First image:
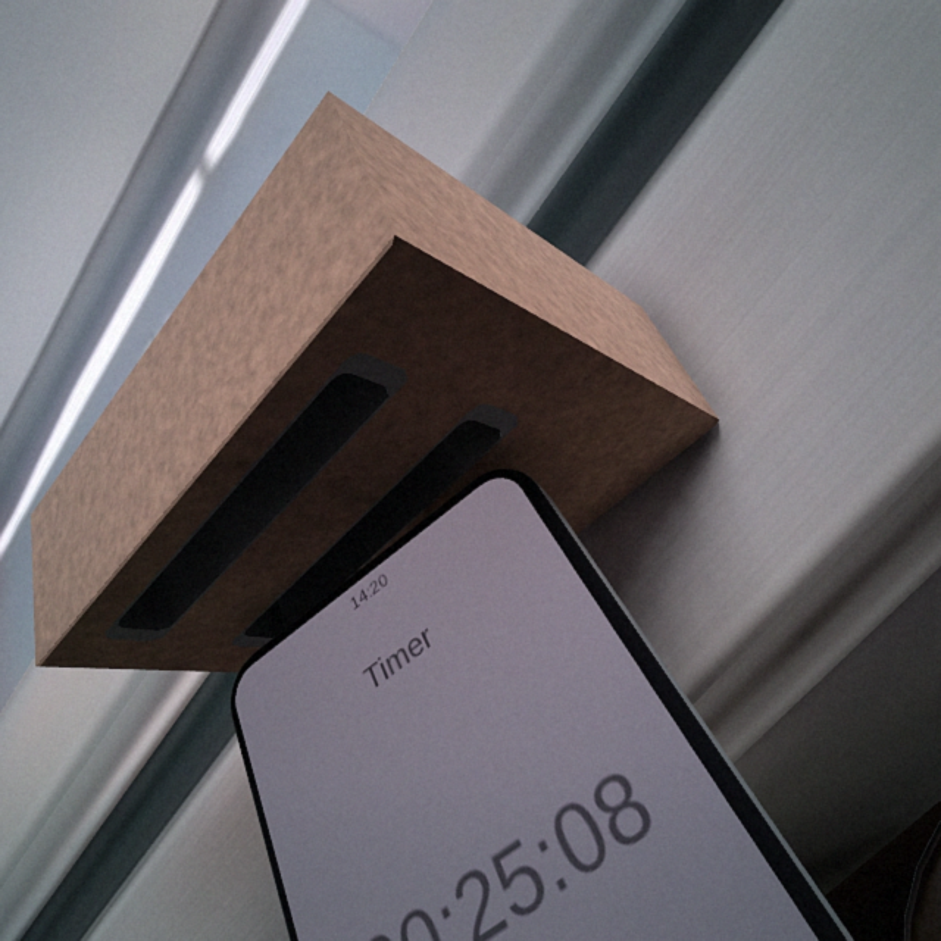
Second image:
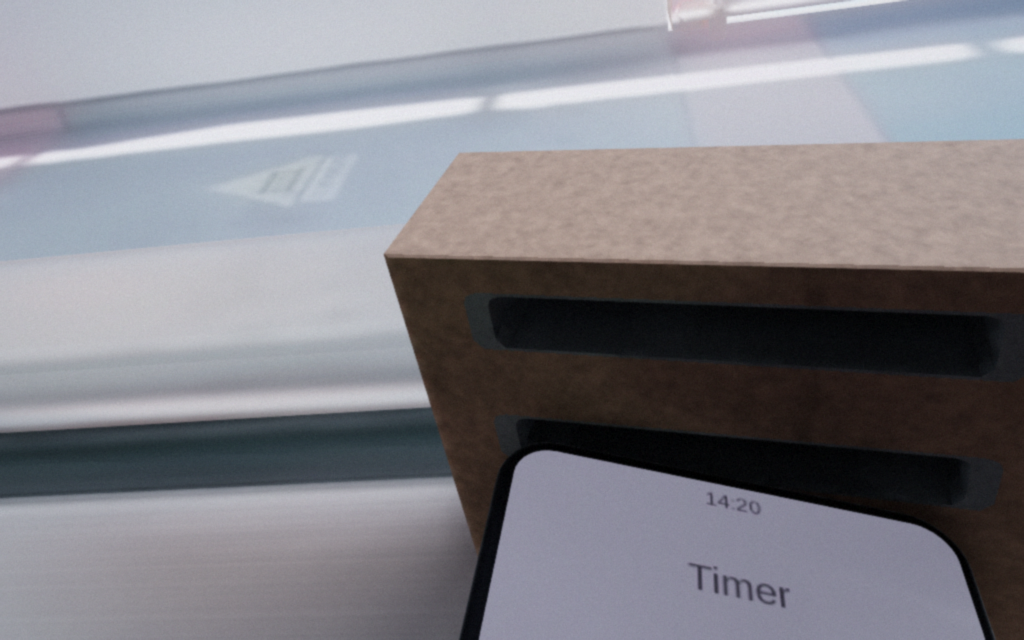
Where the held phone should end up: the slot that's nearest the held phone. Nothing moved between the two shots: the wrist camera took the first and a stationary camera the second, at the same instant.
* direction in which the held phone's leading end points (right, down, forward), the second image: [0.16, -0.60, 0.78]
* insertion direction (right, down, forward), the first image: [-0.33, -0.77, 0.55]
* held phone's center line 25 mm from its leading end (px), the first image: (420, 682)
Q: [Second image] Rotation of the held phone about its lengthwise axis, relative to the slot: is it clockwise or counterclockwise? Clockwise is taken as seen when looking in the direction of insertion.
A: clockwise
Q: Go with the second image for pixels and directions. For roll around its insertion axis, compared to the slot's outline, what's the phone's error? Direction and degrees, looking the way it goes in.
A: Clockwise 17°
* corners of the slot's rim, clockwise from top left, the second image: (513, 417), (973, 459), (962, 506), (523, 458)
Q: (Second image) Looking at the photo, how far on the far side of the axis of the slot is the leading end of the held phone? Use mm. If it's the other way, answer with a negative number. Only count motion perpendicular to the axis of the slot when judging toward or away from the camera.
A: -0.6
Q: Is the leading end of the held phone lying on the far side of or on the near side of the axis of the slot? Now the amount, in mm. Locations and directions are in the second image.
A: 0.6 mm to the near side
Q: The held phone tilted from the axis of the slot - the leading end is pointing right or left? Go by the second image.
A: left
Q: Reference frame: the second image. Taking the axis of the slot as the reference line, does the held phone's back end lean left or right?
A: right
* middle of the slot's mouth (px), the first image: (362, 542)
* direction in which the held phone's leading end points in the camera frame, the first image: [-0.41, -0.67, 0.61]
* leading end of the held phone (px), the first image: (372, 573)
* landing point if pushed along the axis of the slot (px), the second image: (726, 456)
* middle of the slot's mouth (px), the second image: (723, 458)
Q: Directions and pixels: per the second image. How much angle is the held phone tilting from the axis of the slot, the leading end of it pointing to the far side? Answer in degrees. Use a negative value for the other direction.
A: +2
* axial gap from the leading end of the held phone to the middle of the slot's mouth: 7.8 mm
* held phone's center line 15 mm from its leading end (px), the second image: (726, 568)
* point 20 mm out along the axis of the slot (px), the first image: (389, 631)
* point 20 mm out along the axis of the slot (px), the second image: (710, 554)
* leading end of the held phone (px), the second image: (722, 492)
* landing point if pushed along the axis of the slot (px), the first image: (361, 540)
